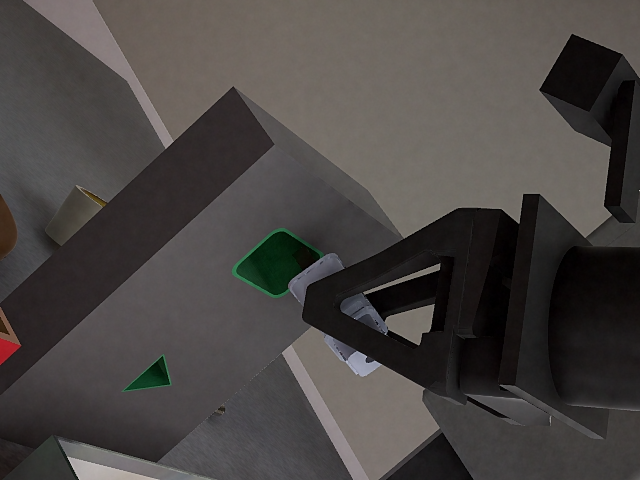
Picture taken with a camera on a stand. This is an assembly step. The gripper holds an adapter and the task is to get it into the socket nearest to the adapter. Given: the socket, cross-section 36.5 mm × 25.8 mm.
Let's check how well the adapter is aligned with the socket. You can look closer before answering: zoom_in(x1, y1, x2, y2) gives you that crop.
zoom_in(220, 170, 410, 360)
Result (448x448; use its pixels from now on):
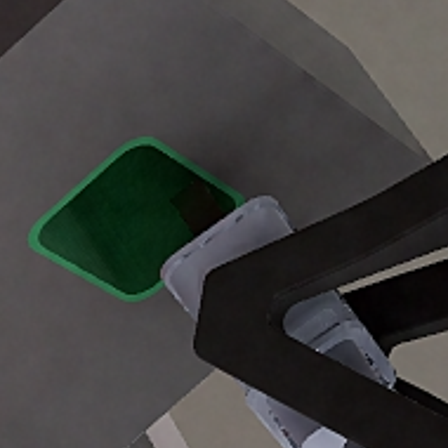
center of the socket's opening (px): (139,221)
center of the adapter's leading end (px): (197,205)
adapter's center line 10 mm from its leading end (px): (225,246)
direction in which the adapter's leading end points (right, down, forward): [-0.49, -0.69, 0.54]
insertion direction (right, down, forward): [-0.48, -0.68, 0.55]
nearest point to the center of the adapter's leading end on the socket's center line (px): (150,238)
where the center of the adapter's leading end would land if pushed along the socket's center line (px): (185,188)
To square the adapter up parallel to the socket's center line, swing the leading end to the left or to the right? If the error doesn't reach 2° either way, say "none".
none
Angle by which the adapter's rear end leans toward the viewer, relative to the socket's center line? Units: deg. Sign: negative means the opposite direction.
-1
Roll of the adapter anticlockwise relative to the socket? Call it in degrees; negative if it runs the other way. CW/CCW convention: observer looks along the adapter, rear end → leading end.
-11
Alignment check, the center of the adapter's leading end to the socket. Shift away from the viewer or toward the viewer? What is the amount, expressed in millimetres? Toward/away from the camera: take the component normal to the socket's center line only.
away, 0.4 mm
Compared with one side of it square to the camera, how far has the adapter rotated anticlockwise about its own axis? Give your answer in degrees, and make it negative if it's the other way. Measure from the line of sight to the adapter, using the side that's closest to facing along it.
2
